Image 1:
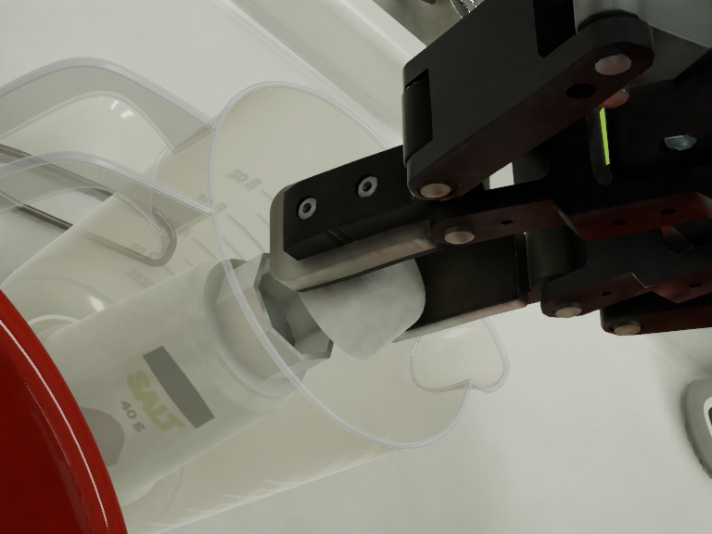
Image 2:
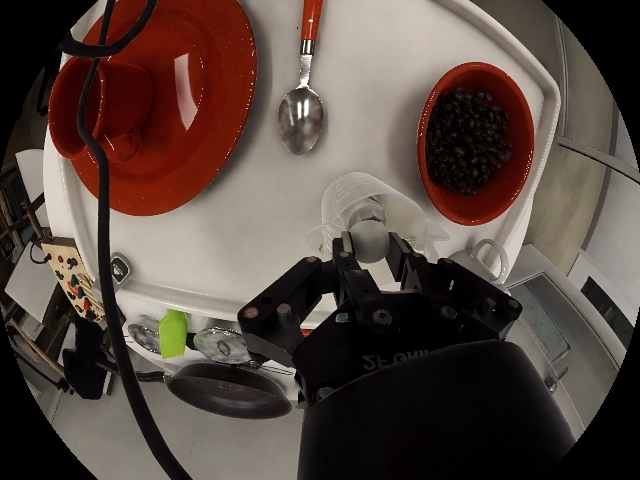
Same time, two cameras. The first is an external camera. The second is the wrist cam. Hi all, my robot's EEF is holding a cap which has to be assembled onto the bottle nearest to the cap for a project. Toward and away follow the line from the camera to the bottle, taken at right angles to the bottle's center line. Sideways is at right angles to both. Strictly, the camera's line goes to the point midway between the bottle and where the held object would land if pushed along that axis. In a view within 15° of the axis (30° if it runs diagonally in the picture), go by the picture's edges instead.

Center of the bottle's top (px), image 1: (296,305)
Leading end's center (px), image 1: (331,293)
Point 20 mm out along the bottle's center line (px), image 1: (368,267)
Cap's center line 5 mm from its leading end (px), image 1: (350,281)
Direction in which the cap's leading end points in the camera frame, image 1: [-0.79, 0.50, 0.35]
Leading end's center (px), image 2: (367,237)
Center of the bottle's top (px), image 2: (371,231)
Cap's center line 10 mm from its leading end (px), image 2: (369,246)
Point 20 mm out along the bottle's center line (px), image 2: (379,245)
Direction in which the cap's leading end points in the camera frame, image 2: [0.03, -0.65, 0.76]
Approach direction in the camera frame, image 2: [-0.09, -0.52, 0.85]
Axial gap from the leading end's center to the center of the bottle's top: 6.2 mm
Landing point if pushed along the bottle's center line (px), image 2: (365,233)
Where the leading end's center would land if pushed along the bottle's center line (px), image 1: (310,304)

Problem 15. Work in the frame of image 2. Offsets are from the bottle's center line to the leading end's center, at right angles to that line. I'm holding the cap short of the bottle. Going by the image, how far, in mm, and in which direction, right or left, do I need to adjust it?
4.8 mm, right

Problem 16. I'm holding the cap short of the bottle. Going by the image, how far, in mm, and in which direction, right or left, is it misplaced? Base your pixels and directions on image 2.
4.8 mm, left

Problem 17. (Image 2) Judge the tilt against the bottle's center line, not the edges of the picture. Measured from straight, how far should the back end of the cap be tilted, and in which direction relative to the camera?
5°, toward the camera

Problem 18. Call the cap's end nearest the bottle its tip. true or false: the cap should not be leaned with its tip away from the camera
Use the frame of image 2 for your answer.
false
